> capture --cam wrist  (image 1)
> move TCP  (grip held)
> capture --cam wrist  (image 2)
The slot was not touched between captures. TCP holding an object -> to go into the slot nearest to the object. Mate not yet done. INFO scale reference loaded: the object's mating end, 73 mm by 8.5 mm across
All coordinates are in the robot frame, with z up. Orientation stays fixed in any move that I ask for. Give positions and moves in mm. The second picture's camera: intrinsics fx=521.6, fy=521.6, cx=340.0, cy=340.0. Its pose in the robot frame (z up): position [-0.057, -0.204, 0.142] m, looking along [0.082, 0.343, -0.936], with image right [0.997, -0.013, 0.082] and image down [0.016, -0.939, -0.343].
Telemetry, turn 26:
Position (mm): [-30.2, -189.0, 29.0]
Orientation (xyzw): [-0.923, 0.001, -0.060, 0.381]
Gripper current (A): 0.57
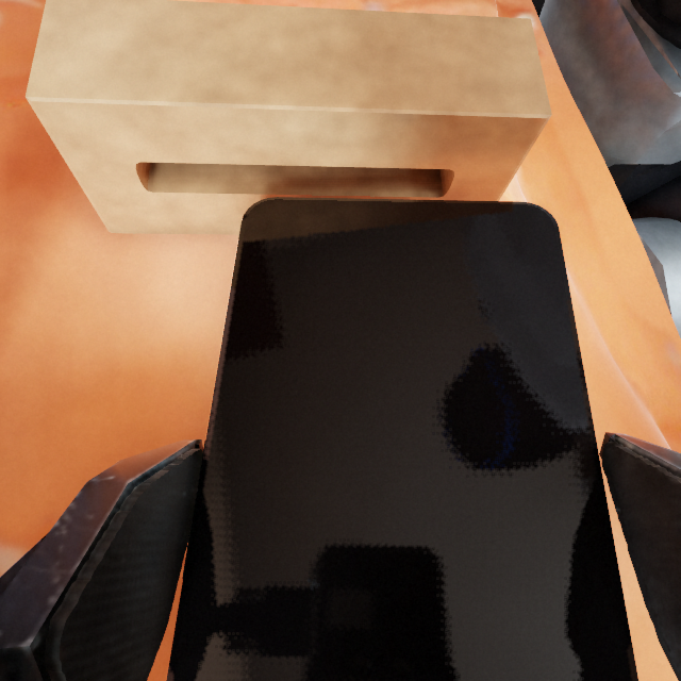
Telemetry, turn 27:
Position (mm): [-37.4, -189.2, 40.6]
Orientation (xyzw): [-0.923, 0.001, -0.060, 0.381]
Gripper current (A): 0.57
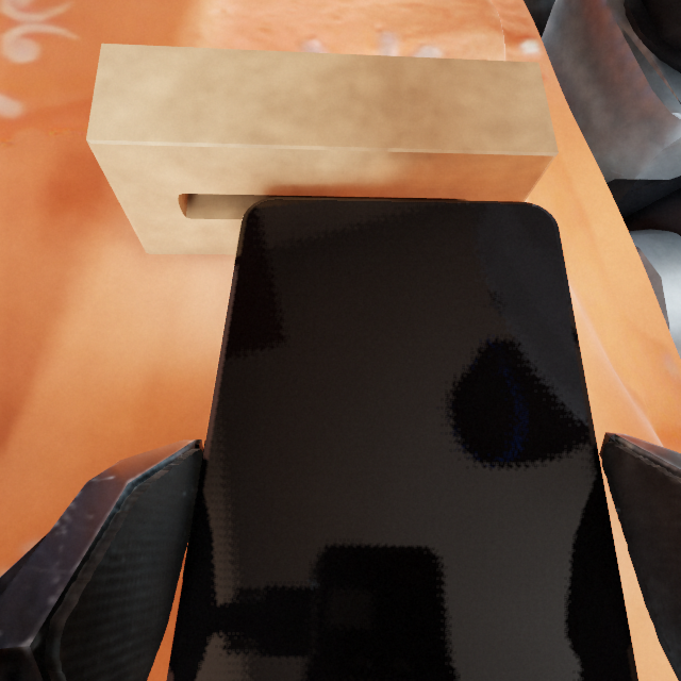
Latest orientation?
[-0.923, 0.001, -0.060, 0.381]
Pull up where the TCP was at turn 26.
[-30.2, -189.0, 29.0]
